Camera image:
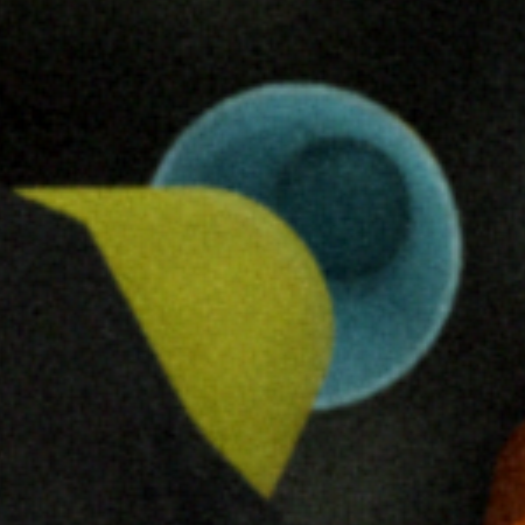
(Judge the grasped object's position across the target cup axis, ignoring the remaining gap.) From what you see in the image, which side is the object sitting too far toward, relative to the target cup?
The left
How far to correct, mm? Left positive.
-12.0 mm
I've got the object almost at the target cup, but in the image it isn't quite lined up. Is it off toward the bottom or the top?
bottom
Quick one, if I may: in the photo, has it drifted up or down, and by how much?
Down, 9.9 mm
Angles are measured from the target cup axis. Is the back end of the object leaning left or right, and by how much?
Left, 9°
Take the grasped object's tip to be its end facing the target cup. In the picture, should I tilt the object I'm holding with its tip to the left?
Yes
